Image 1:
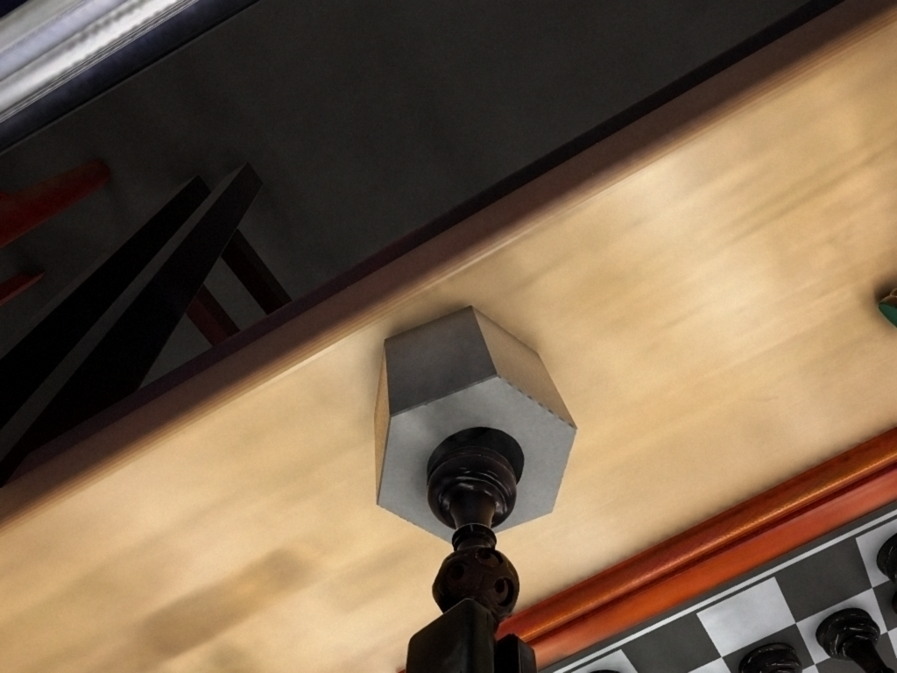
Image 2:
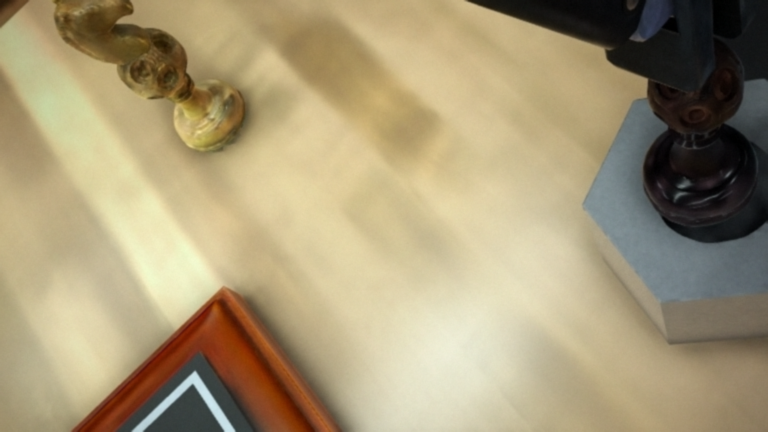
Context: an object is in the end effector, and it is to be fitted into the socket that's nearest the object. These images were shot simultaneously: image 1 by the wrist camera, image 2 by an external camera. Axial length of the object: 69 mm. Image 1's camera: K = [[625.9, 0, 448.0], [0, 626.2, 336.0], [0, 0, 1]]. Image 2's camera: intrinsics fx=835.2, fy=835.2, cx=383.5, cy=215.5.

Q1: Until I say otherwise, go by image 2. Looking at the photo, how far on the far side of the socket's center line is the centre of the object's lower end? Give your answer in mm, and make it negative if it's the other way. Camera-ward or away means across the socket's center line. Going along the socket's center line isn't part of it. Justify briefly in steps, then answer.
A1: Image 2: leading end at [699, 181], socket at [713, 186]
Image 1: leading end at [471, 480], socket at [476, 468]
Let g be the gap along the axis, d the offset away from image 2's camera, and s the offset to the right in image 2
s ≈ -3.5 mm
In image 2 it looks 1.5 mm out along the axis: 0.38 g + 0.93 d + 0.02 s = 1.5
In image 1 it looks 3.3 mm out along the axis: 0.64 g - 0.37 d - 0.67 s = 3.3
Solving: g = 2.0 mm, d = 0.9 mm
Answer: 0.9

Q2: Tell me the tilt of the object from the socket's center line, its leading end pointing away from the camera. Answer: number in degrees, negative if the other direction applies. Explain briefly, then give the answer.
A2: If it were straight, the object would be seen about 23° from end-on
It's seen about 30° from end-on
Its tail end leans 30 - 23 = 7° away from the camera, so its leading end points towards the camera
Answer: -7

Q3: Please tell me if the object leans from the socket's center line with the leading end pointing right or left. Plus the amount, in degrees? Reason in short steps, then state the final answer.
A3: Leading end at [699, 181]
30 mm back along its center line: [693, 117]
If it were straight, that would be at [697, 132]
The difference has a component of 3.4 px left
At about 4.56 px/mm, that's 3.4 / 4.56 = 0.7 mm
Its tail end leans asin(0.7 / 30) = 1° that way, so its leading end points right
Answer: Right, 1°
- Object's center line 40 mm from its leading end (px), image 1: [474, 578]
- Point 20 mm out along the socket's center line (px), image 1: [487, 511]
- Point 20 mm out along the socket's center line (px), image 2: [713, 155]
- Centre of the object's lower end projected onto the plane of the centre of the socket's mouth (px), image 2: [699, 184]
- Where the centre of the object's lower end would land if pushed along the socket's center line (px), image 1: [470, 476]

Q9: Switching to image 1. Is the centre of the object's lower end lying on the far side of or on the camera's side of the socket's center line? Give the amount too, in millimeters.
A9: Far side, 2.7 mm

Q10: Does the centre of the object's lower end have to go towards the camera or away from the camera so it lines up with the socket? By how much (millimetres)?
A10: Towards, 2.7 mm
